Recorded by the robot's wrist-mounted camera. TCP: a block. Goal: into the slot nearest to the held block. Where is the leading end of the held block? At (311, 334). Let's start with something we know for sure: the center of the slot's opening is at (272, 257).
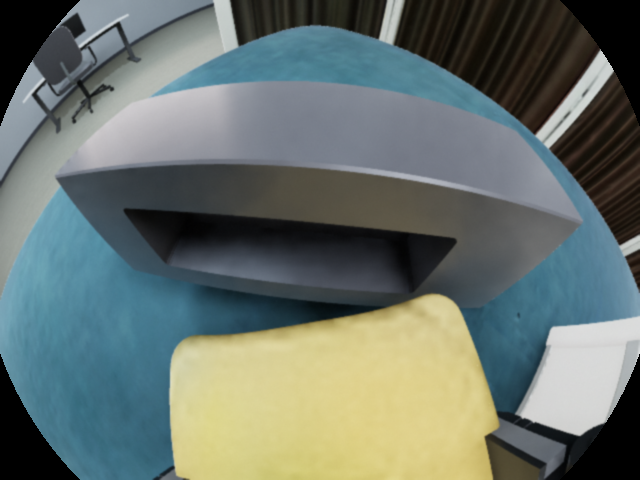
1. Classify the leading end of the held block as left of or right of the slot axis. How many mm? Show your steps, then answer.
Leading end at (311, 334), slot at (272, 257)
Gap along the axis ≈ 11.5 mm
Pushed straight in, it lands at (315, 295)
Its miss has a component of 47.6 px right
Scale that way ≈ 3.98 px/mm
Offset = 47.6 / 3.98 = 12.0 mm
So: Right, 12.0 mm
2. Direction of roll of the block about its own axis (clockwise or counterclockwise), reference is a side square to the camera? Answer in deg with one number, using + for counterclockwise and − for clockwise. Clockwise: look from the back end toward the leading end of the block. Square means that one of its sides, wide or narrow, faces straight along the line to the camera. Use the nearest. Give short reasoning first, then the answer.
Across its leading end, its midline runs from (204, 347) to (424, 307)
Square to the camera, that would run from (199, 344) to (421, 311)
So it's rolled about 6° counterclockwise
So: 6
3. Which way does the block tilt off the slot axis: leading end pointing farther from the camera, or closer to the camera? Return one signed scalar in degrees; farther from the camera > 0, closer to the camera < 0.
7
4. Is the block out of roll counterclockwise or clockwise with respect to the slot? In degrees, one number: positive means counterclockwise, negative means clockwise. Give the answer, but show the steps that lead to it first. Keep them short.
Across its leading end, its midline runs from (204, 347) to (424, 307)
Matched to the slot, that would run from (196, 342) to (418, 313)
So it's rolled about 9° counterclockwise
So: 9
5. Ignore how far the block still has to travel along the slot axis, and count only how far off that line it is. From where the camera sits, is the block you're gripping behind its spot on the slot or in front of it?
Behind
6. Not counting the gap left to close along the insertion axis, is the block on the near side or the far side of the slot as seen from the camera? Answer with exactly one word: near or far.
far
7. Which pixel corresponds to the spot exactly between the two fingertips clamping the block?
(340, 475)
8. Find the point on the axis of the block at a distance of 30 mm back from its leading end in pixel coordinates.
(330, 444)
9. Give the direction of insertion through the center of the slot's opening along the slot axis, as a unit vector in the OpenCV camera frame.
[0.09, -0.81, 0.58]
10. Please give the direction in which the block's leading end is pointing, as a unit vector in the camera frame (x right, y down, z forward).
[-0.16, -0.75, 0.64]
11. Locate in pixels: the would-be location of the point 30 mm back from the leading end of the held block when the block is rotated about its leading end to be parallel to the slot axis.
(299, 443)
